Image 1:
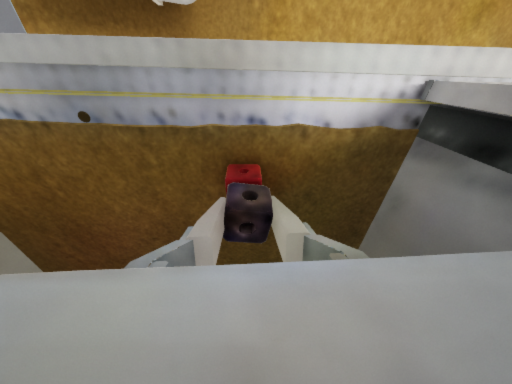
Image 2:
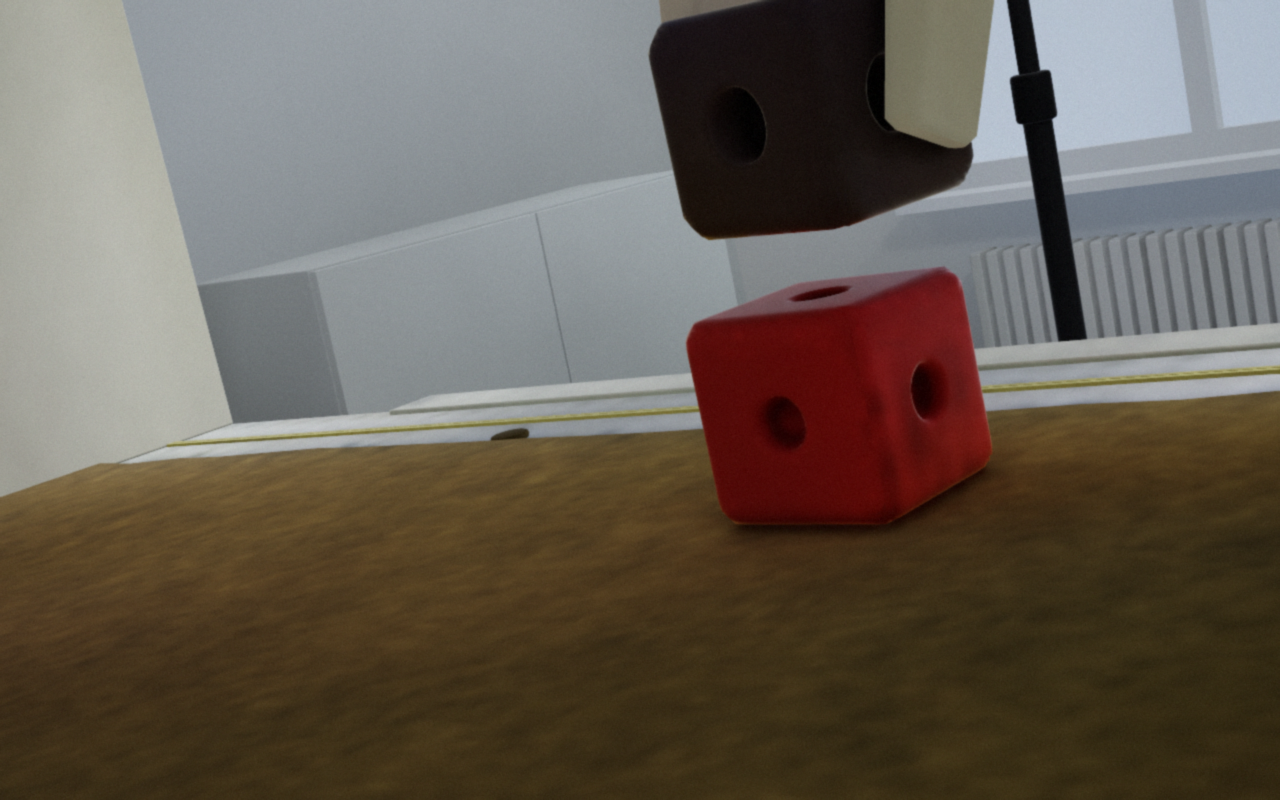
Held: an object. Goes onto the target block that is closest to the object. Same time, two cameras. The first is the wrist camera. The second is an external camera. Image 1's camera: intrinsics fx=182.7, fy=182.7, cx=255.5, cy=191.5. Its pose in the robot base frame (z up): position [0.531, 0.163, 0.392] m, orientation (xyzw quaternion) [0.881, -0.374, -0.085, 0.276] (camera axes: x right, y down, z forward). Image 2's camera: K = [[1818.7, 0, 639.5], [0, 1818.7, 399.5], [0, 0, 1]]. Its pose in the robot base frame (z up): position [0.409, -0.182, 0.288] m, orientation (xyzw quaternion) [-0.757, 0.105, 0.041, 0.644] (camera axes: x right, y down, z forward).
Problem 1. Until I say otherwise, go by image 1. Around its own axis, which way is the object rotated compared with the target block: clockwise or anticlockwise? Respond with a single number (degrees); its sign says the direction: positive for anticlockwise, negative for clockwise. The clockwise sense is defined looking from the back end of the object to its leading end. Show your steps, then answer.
Across its leading end, its midline runs from (227, 197) to (265, 200)
Matched to the target block, that would run from (227, 199) to (265, 198)
So it's rolled about 8° clockwise
So: -8

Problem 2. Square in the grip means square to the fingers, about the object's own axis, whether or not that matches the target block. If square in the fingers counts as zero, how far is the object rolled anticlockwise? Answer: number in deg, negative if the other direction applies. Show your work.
Across its leading end, its midline runs from (227, 197) to (265, 200)
Square in the fingers, that would run from (227, 199) to (265, 198)
So it's rolled about 9° clockwise
So: -9

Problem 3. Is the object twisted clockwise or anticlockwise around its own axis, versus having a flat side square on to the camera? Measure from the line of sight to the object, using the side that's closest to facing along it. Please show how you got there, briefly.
Across its leading end, its midline runs from (227, 197) to (265, 200)
Square to the camera, that would run from (227, 199) to (265, 198)
So it's rolled about 9° clockwise
So: Clockwise

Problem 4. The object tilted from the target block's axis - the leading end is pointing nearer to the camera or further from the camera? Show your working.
If it were straight, the object would be seen about 36° from end-on
It's seen about 38° from end-on
Its back end leans 38 - 36 = 2° further from the camera, so its leading end points nearer to the camera
So: Nearer

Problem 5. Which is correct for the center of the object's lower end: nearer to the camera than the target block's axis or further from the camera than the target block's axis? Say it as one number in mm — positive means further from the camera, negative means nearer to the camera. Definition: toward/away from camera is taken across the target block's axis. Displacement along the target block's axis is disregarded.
-3.7

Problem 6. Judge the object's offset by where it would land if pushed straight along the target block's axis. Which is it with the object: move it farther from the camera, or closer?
Move it farther from the camera, 3.7 mm.
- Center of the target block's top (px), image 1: (243, 195)
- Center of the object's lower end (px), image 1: (246, 199)
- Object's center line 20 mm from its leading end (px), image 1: (247, 214)
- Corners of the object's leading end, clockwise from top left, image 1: (228, 180), (269, 185), (262, 214), (225, 211)
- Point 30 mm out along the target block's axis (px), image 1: (244, 216)
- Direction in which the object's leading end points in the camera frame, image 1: [-0.06, -0.58, 0.81]
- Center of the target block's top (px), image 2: (821, 292)
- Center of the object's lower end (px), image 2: (832, 213)
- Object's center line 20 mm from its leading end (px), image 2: (807, 86)
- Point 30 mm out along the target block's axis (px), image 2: (786, 101)
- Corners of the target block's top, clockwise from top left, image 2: (680, 321), (796, 279), (960, 262), (849, 307)
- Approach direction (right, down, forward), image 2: [0.20, 0.97, 0.17]
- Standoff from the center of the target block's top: 11.7 mm
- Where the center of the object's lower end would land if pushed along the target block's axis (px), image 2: (846, 285)
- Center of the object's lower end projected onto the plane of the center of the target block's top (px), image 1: (246, 191)
